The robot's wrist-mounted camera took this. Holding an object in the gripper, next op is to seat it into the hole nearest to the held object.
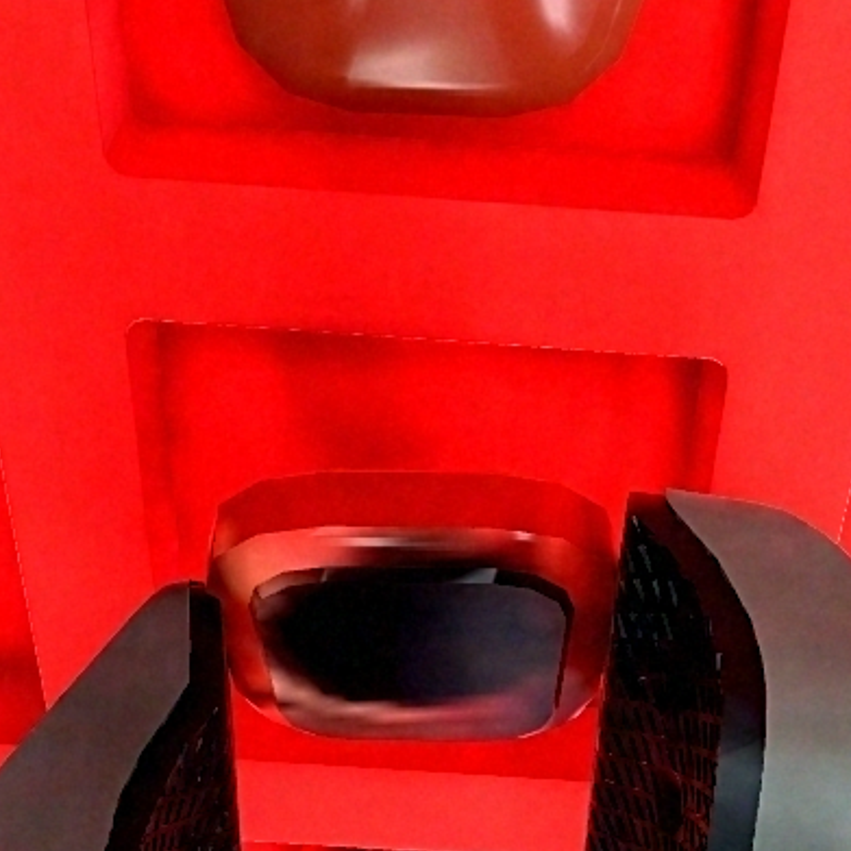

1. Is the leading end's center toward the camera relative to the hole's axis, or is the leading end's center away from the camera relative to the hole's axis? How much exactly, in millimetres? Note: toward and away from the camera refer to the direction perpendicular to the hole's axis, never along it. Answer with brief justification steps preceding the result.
Leading end at (416, 569), hole at (422, 580)
Gap along the axis ≈ 9.8 mm
Pushed straight in, it lands at (420, 504)
Its miss has a component of 75.9 px toward the camera
Scale that way ≈ 8.58 px/mm
Offset = 75.9 / 8.58 = 8.8 mm
Answer: 8.8 mm toward
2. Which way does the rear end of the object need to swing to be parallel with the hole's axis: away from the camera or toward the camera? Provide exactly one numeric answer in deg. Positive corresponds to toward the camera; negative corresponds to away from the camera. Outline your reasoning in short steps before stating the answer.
If it were straight, the object would be seen about 38° from end-on
It's seen about 62° from end-on
Its rear end leans 62 - 38 = 24° away from the camera, so its leading end points toward the camera
Answer: 24
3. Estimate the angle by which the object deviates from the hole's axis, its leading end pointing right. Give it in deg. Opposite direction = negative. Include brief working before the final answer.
Leading end at (416, 569)
10 mm back along its center line: (413, 675)
If it were straight, that would be at (411, 644)
The difference has a component of 3.7 px right
At about 12.14 px/mm, that's 3.7 / 12.14 = 0.3 mm
Its rear end leans asin(0.3 / 10) = 2° that way, so its leading end points left
Answer: -2
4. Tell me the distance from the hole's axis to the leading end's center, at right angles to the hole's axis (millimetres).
8.9
